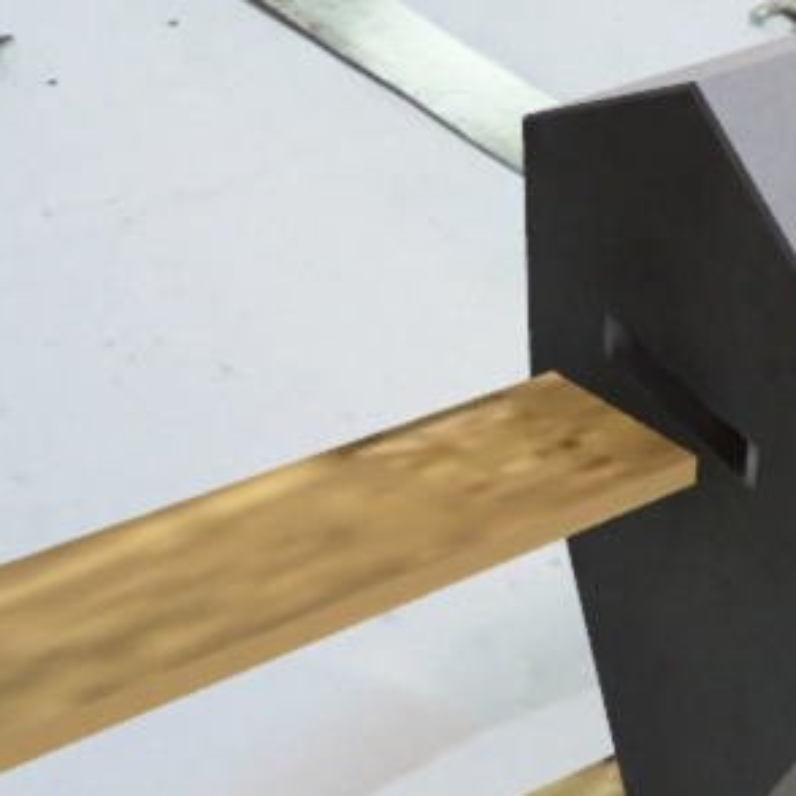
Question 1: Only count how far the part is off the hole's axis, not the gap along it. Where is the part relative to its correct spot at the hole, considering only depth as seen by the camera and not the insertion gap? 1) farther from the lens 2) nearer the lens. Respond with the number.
1
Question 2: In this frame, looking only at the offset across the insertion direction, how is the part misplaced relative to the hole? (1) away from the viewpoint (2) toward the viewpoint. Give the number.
1
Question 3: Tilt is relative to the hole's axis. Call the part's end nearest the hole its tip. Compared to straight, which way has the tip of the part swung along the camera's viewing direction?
Away from the camera
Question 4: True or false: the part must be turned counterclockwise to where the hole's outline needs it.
False
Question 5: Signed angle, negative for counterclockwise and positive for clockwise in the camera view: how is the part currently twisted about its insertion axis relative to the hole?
-6°
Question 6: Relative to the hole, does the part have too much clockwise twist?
No.
